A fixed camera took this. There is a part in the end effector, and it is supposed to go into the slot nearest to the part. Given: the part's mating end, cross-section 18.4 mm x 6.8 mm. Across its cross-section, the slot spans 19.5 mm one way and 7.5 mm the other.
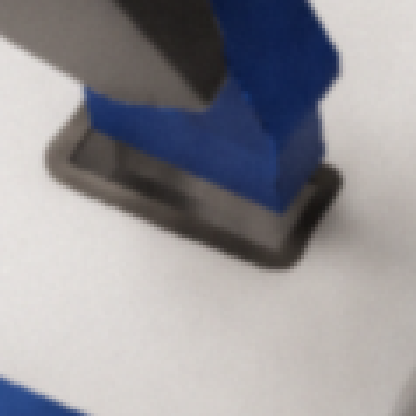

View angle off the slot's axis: 33.5°
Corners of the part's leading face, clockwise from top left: (136, 69), (326, 154), (282, 215), (90, 127)
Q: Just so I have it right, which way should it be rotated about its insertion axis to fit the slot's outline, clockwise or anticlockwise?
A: Anticlockwise
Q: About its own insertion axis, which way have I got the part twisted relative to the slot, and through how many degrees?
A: Clockwise, through 4.8 degrees.
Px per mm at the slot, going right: 12.4
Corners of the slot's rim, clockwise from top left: (109, 95), (320, 182), (278, 253), (65, 163)
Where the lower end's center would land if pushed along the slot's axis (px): (209, 157)
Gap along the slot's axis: 2.4 mm
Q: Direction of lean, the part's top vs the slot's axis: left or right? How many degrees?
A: Left, 3.6°
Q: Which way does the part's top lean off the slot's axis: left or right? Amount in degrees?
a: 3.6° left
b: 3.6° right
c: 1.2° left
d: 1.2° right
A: a
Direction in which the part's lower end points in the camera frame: [0.06, 0.67, 0.74]
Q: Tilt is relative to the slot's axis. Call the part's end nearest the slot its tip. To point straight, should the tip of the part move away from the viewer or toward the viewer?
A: away
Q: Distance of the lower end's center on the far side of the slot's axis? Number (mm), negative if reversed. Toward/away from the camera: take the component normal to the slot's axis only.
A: 1.4
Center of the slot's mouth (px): (192, 172)
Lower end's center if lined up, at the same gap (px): (191, 156)
